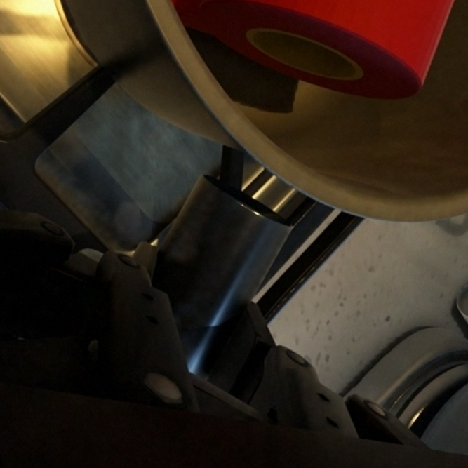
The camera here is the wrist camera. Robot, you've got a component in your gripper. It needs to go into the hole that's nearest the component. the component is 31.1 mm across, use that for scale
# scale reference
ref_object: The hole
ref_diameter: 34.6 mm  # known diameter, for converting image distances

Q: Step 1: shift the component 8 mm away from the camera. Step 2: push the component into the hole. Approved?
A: No. Swing the component's back end 8° right and 4° towards the camera, pivoting on its leading end. Then make that move, and guide it straight in.
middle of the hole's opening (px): (302, 55)
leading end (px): (246, 199)
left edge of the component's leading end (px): (201, 173)
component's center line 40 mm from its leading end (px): (181, 315)
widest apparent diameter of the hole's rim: 109 px
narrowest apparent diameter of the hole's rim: 28 px
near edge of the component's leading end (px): (243, 204)
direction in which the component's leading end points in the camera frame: [0.49, -0.87, -0.01]
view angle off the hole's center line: 75°
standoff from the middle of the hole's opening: 49 mm
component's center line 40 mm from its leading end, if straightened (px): (196, 327)
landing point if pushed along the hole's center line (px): (305, 49)
